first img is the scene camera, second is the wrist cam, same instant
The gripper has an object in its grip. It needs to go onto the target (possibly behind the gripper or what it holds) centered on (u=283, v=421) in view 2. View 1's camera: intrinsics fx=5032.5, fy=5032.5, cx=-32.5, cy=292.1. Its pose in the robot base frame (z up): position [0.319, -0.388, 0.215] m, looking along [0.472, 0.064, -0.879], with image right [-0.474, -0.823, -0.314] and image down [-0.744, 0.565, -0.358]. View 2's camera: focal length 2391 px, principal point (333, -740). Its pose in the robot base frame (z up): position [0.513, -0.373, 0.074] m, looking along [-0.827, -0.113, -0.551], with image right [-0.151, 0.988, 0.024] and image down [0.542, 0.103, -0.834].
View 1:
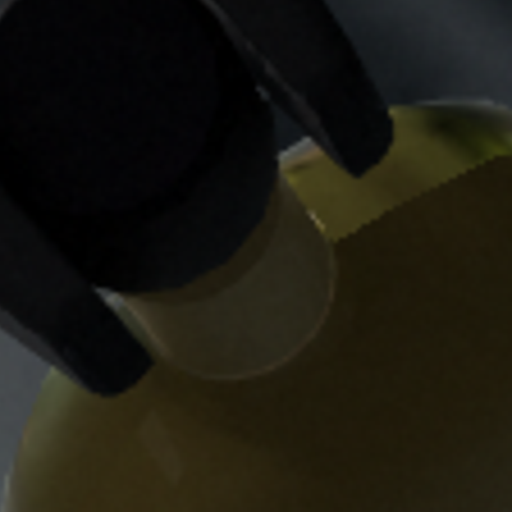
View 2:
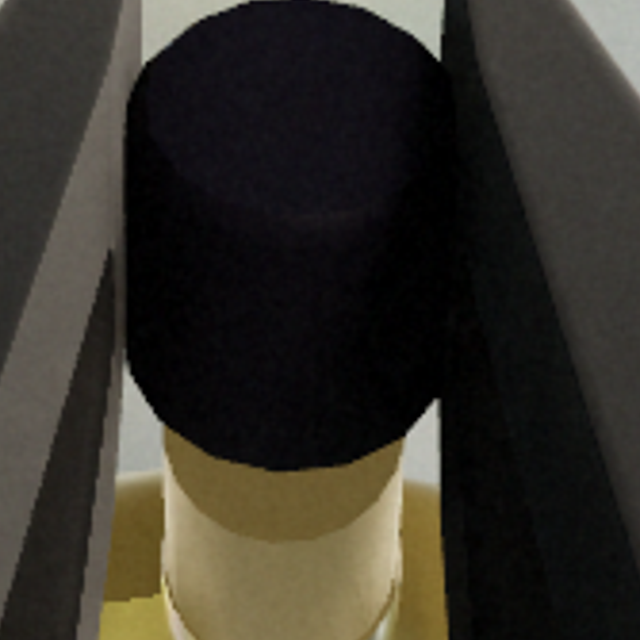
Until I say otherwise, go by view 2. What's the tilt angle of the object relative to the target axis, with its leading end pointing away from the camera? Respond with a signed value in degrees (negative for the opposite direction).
-9.7
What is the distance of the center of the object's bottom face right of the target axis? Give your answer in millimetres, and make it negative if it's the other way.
0.1
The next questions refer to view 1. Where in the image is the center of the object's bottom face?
(143, 162)
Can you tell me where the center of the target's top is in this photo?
(181, 208)
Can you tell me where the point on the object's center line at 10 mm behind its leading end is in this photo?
(108, 112)
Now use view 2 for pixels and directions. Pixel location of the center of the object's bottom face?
(289, 336)
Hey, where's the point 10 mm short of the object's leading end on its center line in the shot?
(295, 170)
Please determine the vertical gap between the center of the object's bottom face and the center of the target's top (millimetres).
6.9
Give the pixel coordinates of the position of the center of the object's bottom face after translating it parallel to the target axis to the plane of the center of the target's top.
(287, 422)
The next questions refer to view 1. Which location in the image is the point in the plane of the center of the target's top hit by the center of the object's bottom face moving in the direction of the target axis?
(178, 209)
